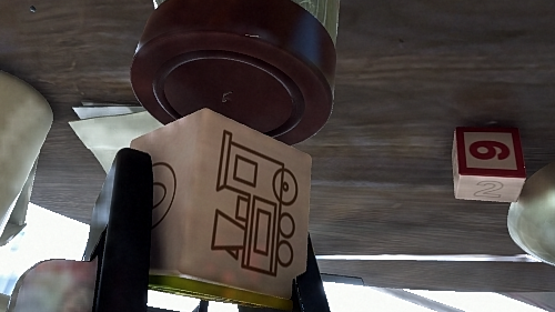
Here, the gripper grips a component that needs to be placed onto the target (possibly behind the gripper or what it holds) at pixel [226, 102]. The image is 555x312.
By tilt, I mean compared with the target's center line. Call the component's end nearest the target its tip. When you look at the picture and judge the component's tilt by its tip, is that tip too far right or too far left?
The tip is too far left.

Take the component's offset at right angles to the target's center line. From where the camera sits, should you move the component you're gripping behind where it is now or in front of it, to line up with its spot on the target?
In front

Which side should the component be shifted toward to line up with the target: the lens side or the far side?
the lens side

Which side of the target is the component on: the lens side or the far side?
the far side

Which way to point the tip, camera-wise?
Away from the camera.

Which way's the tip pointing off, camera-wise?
Toward the camera.

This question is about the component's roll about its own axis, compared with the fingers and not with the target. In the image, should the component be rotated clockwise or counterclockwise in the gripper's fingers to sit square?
counterclockwise

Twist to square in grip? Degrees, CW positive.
-13°

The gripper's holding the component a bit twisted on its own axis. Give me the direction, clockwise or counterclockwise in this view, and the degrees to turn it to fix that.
Counterclockwise, 13°
